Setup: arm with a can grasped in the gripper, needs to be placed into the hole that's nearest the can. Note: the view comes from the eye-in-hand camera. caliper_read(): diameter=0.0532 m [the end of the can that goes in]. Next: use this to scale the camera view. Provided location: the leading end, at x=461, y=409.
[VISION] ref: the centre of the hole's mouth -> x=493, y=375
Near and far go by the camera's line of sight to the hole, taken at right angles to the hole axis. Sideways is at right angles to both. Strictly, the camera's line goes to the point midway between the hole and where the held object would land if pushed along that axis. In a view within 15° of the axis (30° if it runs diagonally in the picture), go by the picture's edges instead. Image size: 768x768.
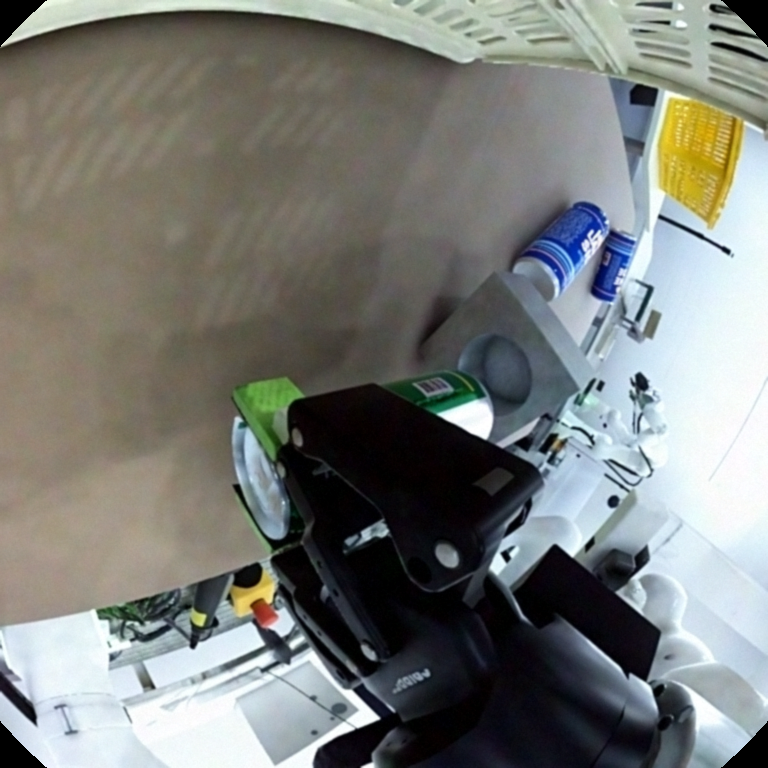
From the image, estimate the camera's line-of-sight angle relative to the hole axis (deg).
30°
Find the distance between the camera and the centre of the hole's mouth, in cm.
24.1 cm
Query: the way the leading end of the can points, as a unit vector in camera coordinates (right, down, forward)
[0.75, -0.16, 0.64]
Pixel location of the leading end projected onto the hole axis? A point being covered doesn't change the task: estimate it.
x=468, y=385
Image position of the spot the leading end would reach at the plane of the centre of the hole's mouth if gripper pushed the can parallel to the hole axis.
x=486, y=397
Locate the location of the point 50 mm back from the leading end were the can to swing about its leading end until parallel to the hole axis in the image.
x=408, y=434
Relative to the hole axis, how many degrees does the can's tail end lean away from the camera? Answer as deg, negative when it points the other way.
2
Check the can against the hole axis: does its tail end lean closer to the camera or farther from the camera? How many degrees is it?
farther, 2°
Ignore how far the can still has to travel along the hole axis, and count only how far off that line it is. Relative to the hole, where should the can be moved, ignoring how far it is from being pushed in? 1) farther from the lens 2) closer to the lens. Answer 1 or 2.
2
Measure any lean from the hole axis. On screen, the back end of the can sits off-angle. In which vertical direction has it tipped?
Up
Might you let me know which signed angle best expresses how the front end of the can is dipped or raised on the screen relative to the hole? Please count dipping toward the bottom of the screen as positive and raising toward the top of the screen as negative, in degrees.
+4°
